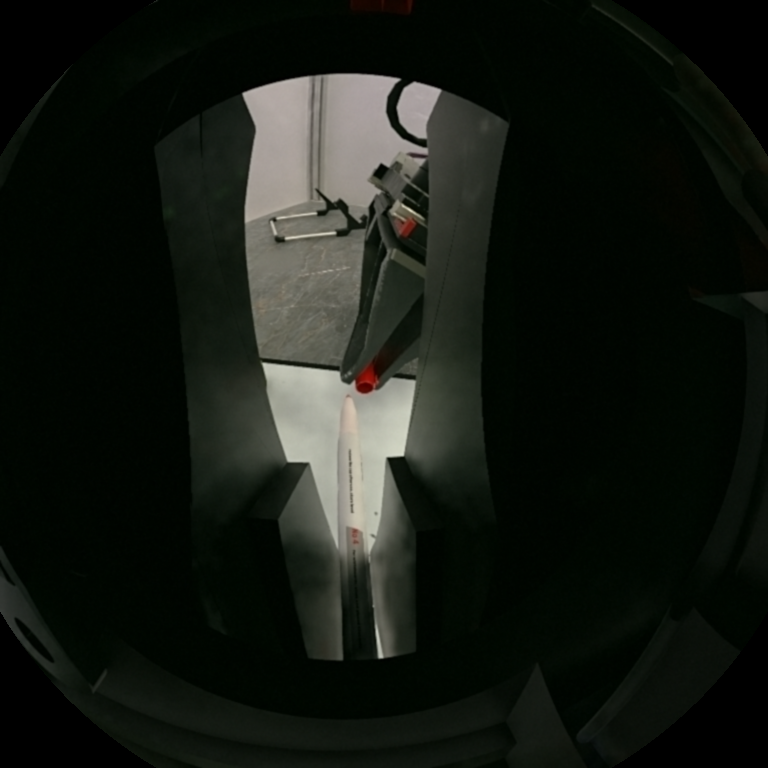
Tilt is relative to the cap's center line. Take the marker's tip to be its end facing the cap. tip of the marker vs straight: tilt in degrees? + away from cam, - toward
+11.1°

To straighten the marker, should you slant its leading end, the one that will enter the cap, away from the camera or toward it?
toward

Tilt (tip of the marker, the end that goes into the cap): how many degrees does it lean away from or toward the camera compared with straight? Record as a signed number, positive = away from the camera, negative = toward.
11.1°

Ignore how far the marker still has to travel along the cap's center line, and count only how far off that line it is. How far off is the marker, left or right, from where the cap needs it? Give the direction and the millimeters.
9.1 mm left

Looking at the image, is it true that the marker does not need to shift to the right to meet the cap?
No

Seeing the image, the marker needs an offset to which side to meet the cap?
The right

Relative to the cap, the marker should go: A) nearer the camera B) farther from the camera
B

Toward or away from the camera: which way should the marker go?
Away from the camera

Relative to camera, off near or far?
Near
